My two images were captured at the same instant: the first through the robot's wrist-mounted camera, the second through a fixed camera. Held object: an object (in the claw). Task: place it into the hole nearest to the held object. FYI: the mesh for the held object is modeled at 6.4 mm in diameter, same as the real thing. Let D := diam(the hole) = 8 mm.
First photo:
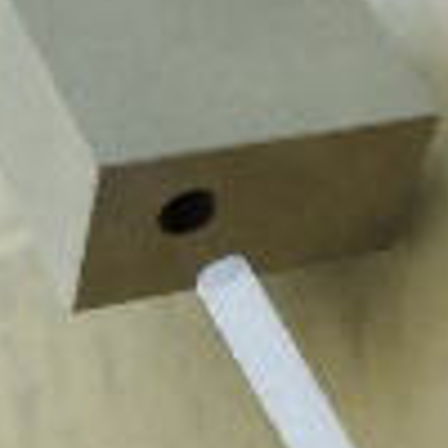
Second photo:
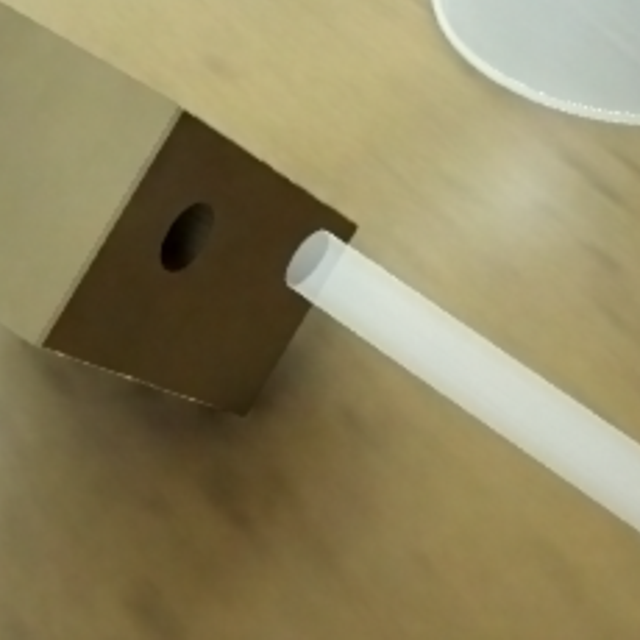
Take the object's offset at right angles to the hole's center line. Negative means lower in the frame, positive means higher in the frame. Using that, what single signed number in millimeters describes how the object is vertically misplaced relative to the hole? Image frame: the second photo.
+4.5 mm
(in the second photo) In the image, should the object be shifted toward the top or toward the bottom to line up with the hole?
Toward the bottom
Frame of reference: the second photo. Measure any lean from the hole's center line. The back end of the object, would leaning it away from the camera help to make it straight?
No
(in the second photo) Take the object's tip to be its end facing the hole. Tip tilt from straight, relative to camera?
3° toward the camera.
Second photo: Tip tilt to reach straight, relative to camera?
3° away from the camera.
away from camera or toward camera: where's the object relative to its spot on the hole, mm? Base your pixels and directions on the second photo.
toward camera, 2.7 mm
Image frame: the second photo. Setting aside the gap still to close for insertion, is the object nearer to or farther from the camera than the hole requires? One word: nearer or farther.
nearer
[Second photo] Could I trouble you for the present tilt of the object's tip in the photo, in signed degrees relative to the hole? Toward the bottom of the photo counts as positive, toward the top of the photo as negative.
-3°
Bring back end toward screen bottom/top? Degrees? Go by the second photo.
Toward screen top, 3°
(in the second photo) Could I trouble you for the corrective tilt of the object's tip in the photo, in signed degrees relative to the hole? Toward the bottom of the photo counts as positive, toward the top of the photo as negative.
+3°
